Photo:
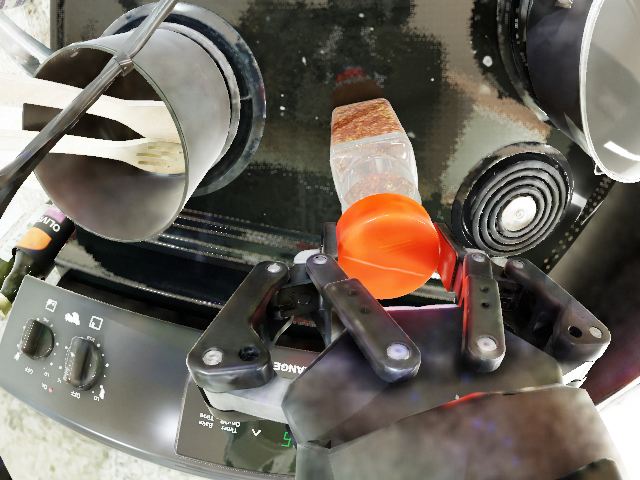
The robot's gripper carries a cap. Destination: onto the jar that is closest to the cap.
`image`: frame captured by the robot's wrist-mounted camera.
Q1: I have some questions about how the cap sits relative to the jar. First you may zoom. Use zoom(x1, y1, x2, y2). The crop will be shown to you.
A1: zoom(280, 140, 440, 300)
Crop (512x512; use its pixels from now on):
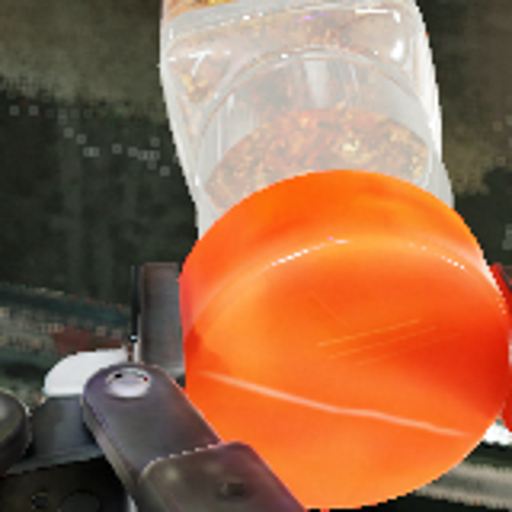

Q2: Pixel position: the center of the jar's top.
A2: [326, 221]

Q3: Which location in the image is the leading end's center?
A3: [331, 311]

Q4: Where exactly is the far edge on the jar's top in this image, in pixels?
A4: [343, 317]

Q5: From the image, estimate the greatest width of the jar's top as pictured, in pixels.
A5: 257

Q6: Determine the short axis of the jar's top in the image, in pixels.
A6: 209

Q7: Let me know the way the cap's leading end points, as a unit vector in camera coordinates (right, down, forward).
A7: [0.02, -0.58, 0.82]

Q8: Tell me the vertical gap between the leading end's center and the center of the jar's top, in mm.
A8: 26.0

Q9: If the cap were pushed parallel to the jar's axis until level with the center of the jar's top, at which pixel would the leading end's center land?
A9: [316, 224]

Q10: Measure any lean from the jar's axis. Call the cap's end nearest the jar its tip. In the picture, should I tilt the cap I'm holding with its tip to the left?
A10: No

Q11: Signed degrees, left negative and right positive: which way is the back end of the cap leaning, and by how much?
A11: +3°

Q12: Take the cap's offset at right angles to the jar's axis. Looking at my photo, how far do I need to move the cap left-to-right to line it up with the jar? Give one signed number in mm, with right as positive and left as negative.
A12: +2.0 mm

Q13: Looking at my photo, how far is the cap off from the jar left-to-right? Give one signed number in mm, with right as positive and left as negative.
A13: -2.0 mm

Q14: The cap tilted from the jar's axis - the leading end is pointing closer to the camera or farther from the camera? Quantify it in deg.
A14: 5 deg farther
